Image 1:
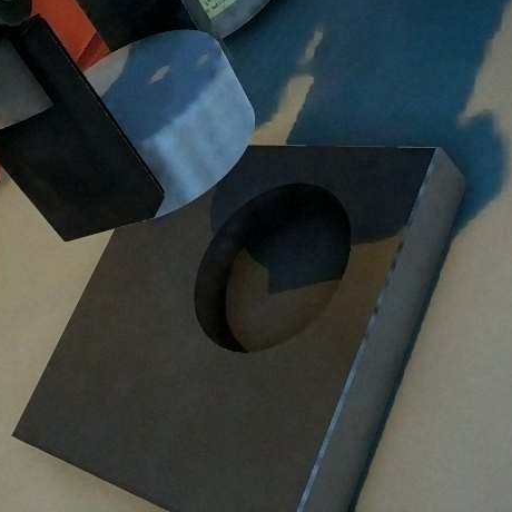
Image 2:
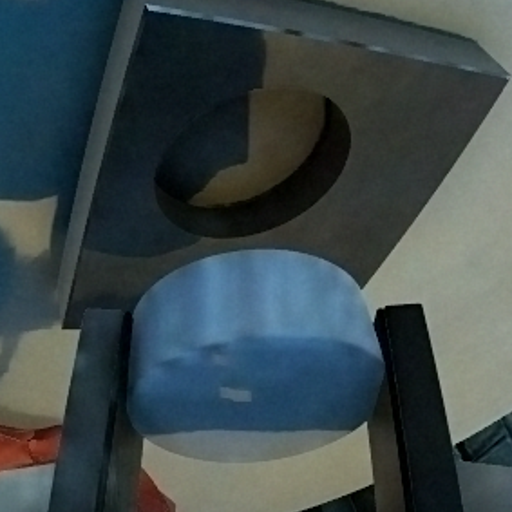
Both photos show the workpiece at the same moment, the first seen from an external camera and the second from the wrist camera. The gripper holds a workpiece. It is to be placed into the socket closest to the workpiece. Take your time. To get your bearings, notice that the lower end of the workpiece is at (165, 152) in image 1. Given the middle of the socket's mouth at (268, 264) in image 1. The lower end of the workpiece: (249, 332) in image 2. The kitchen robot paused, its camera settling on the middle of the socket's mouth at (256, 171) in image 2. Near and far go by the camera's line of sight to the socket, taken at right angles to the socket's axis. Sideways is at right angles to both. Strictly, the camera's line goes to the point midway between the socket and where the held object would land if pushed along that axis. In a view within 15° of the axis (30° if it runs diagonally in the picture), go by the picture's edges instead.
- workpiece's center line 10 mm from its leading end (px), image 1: (140, 114)
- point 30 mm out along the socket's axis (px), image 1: (179, 192)
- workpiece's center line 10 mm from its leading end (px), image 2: (256, 381)
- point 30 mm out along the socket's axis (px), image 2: (314, 295)
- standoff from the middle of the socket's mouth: 30.5 mm
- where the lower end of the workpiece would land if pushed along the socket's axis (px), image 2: (203, 202)
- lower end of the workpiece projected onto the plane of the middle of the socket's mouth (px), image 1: (252, 226)
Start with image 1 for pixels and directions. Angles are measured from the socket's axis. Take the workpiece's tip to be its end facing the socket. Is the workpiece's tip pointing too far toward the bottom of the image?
Yes
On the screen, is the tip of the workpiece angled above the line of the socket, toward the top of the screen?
No
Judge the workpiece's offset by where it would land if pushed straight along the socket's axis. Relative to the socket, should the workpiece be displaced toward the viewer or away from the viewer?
Toward the viewer
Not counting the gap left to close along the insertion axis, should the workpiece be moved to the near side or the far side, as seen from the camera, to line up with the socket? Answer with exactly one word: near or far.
near
